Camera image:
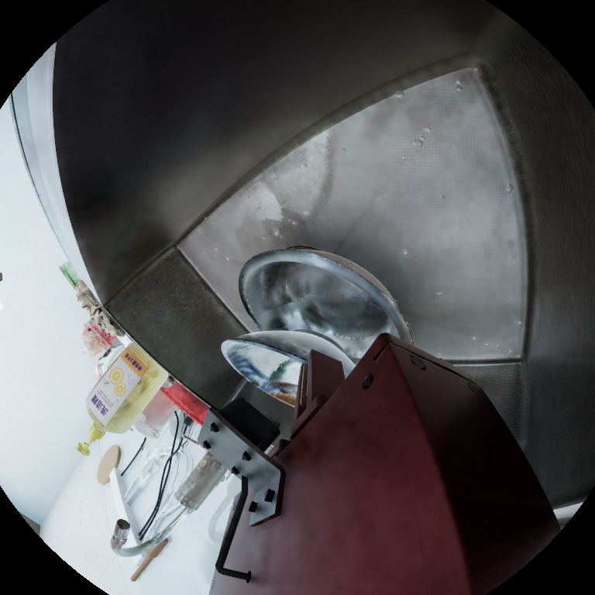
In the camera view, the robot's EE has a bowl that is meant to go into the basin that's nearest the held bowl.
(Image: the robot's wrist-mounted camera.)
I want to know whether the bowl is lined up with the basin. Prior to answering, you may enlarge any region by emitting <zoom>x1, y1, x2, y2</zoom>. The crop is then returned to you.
<zoom>200, 90, 560, 450</zoom>
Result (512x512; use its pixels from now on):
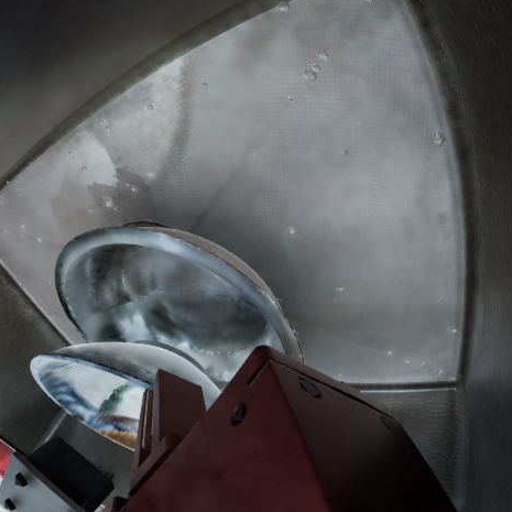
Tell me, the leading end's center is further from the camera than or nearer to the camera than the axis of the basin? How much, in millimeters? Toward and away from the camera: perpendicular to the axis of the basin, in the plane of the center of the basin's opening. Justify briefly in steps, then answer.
Leading end at (166, 366), basin at (166, 344)
Gap along the axis ≈ 23.1 mm
Pushed straight in, it lands at (179, 343)
Its miss has a component of 6.7 px nearer to the camera
Scale that way ≈ 0.63 px/mm
Offset = 6.7 / 0.63 = 10.6 mm
=> nearer, 10.6 mm
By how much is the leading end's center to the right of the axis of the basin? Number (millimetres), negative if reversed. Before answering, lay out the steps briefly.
Leading end at (166, 366), basin at (166, 344)
Gap along the axis ≈ 23.1 mm
Pushed straight in, it lands at (179, 343)
Its miss has a component of 11.4 px to the right
Scale that way ≈ 1.25 px/mm
Offset = 11.4 / 1.25 = 9.1 mm
=> 9.1
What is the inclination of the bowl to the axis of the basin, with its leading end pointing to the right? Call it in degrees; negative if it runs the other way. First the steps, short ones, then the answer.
Leading end at (166, 366)
50 mm back along its center line: (138, 425)
If it were straight, that would be at (133, 422)
The difference has a component of 5.8 px to the right
At about 1.44 px/mm, that's 5.8 / 1.44 = 4.0 mm
Its rear end leans asin(4.0 / 50) = 5° that way, so its leading end points to the left
=> -5
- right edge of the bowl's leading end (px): (205, 385)
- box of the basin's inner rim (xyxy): [66, 243, 287, 410]
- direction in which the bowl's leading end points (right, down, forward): [0.41, -0.72, 0.56]
